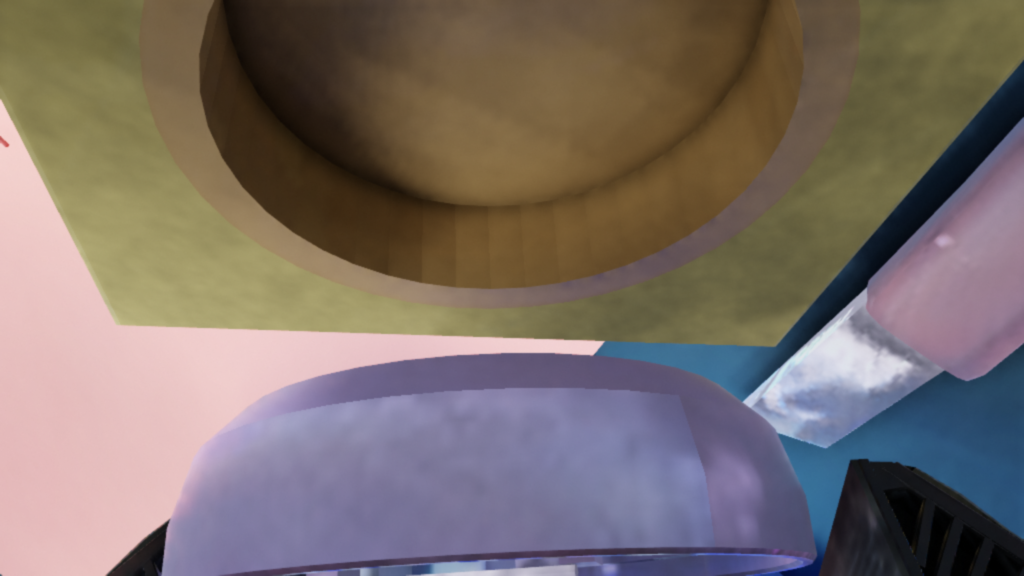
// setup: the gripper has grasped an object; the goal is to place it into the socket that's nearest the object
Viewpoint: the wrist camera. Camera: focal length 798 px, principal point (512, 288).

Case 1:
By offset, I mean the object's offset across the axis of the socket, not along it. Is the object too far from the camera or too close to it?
Too far from the camera, by 18 mm.
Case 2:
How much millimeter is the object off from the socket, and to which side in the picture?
3 mm to the left
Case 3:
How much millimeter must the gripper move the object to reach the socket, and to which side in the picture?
3 mm to the right
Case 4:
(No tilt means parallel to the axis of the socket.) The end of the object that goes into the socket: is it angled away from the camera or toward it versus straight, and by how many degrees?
Toward the camera, 10°
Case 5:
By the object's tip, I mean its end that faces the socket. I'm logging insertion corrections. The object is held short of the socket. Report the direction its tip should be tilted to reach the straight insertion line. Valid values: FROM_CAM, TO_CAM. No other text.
FROM_CAM
